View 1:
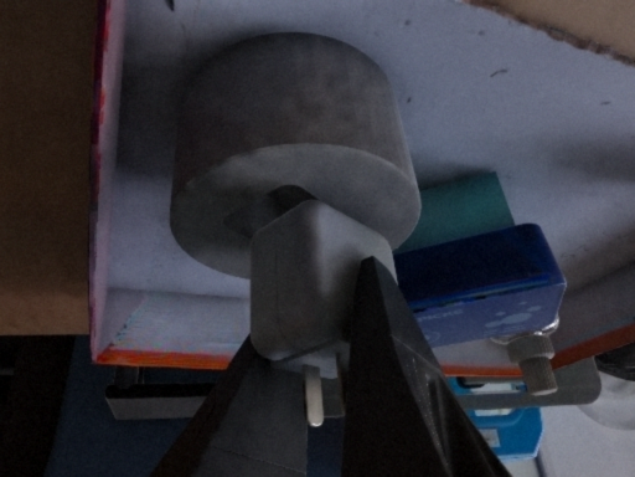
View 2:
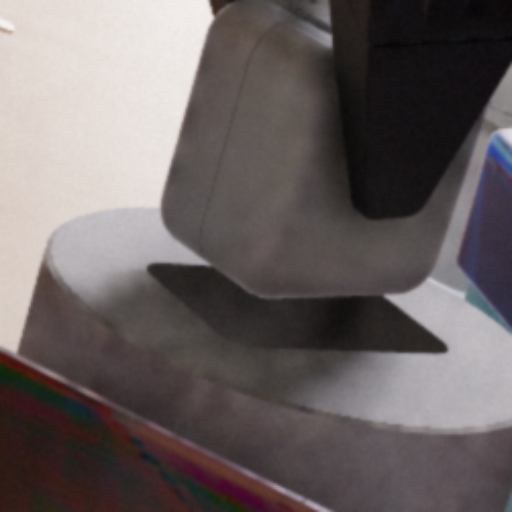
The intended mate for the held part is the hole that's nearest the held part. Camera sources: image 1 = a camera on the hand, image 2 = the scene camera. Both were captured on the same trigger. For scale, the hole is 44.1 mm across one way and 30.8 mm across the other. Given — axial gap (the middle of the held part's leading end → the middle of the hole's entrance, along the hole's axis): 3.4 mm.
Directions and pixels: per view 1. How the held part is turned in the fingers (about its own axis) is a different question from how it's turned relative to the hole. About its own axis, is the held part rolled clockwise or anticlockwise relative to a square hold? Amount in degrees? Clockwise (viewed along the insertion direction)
8° anticlockwise
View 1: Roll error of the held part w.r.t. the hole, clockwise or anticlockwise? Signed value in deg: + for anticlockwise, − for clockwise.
7
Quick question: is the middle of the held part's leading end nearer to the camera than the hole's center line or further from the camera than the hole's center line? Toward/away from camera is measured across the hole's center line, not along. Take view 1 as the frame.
nearer
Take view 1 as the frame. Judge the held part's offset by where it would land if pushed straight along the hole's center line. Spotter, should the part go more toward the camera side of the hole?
No
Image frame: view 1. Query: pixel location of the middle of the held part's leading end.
[321, 231]
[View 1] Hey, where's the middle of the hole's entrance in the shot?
[298, 229]
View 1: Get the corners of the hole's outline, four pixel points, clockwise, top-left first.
[216, 221], [291, 180], [371, 236], [303, 266]
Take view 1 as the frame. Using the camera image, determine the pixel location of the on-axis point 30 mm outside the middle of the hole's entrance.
[304, 314]
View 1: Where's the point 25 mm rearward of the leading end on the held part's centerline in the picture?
[328, 303]
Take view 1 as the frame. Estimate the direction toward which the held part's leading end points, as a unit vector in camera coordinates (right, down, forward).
[-0.08, -0.85, 0.51]
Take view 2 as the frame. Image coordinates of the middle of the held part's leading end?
[289, 268]
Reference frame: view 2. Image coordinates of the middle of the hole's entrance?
[298, 308]
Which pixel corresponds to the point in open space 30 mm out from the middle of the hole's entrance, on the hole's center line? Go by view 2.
[353, 132]
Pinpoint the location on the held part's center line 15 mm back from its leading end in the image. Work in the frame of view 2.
[315, 183]
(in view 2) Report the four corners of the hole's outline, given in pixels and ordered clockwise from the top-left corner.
[135, 261], [355, 274], [460, 354], [232, 347]
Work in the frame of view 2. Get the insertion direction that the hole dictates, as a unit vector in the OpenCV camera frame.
[-0.27, 0.91, 0.31]
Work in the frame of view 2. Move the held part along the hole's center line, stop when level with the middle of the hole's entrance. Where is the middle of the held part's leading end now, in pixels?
[283, 287]
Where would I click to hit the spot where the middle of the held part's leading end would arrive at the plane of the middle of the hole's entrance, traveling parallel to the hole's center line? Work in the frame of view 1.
[320, 223]
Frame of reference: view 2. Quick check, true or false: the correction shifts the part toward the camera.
True
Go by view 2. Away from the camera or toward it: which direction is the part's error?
Away from the camera.
